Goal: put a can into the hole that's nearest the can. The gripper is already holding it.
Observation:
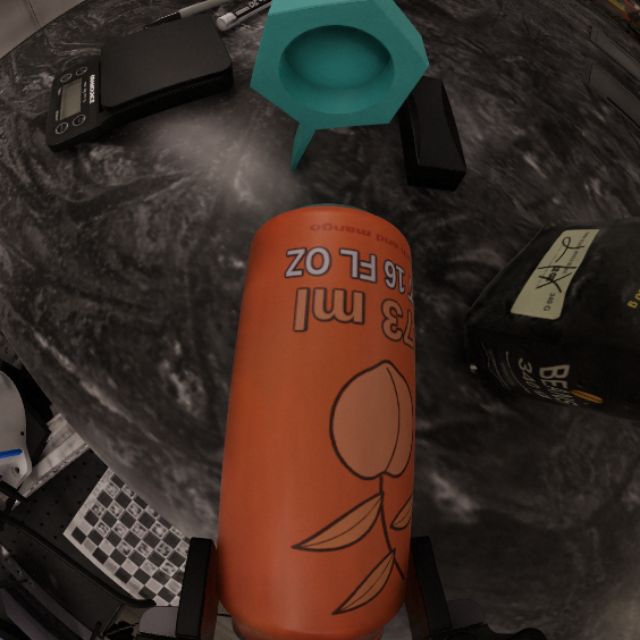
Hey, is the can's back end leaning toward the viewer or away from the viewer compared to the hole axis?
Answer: toward
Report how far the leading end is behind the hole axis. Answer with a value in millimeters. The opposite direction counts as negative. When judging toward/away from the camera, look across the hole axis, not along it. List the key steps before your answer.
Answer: Leading end at (331, 237), hole at (336, 73)
Gap along the axis ≈ 105.3 mm
Pushed straight in, it lands at (337, 81)
Its miss has a component of 7.9 px away from the viewer
Scale that way ≈ 1.3 px/mm
Offset = 7.9 / 1.3 = 6.1 mm
Answer: 6.1
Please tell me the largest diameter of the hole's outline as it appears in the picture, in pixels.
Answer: 116 px
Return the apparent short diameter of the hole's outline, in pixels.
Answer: 88 px
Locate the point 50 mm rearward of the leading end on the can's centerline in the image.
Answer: (325, 353)
